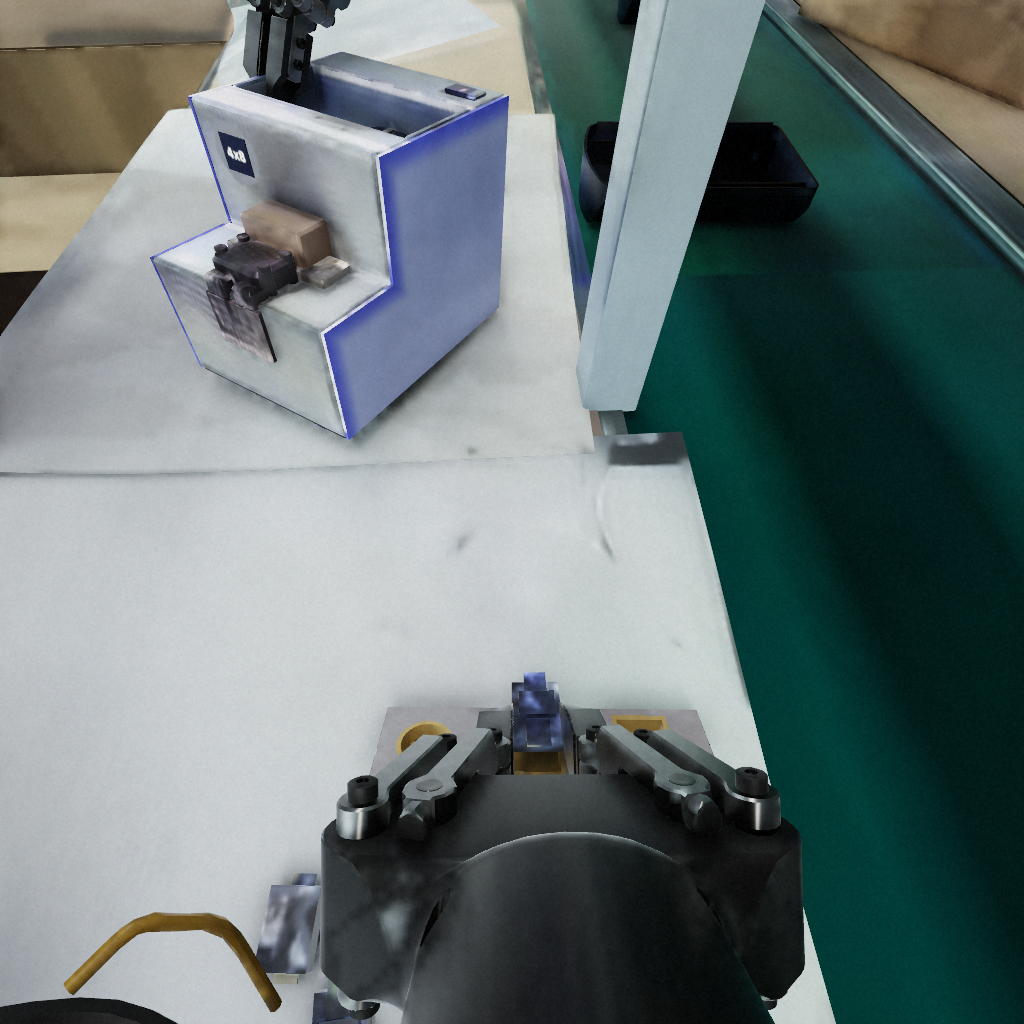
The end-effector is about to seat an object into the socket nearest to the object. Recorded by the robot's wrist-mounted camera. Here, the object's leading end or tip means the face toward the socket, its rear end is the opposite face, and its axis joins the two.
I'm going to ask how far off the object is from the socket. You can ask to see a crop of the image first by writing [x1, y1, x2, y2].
[460, 670, 600, 810]
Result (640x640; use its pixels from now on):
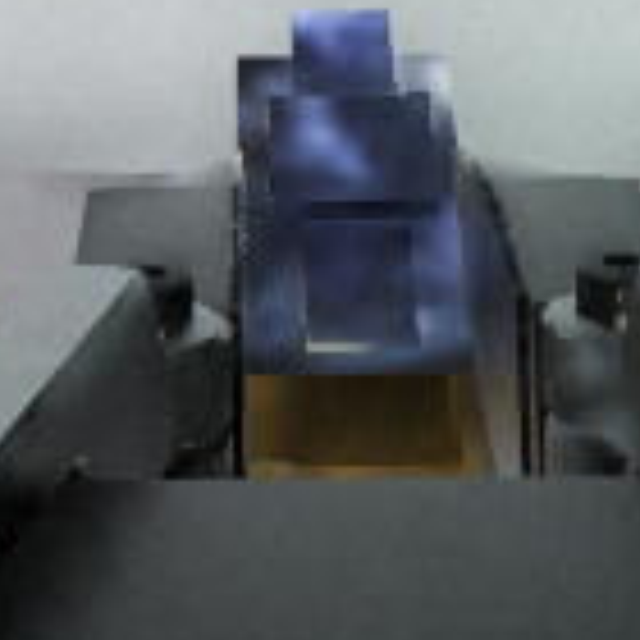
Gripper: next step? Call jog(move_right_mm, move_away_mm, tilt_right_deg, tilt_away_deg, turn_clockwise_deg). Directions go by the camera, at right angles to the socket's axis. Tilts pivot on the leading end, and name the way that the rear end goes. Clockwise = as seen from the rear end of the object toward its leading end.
jog(-0.1, 2.4, -1, 6, 2)
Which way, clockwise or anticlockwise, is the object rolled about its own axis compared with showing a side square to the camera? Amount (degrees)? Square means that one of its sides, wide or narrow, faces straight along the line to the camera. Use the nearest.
anticlockwise, 6°
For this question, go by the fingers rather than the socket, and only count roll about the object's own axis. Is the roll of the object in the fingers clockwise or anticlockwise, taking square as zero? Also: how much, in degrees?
anticlockwise, 1°
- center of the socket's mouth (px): (343, 337)
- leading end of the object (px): (346, 241)
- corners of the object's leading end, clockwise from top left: (235, 122), (441, 119), (470, 372), (242, 376)
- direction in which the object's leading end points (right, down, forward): [-0.01, 0.85, 0.53]
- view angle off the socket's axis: 41°
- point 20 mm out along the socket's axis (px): (348, 173)
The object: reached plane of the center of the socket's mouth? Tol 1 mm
no
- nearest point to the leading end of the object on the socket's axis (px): (346, 220)
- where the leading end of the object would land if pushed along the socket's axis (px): (342, 358)
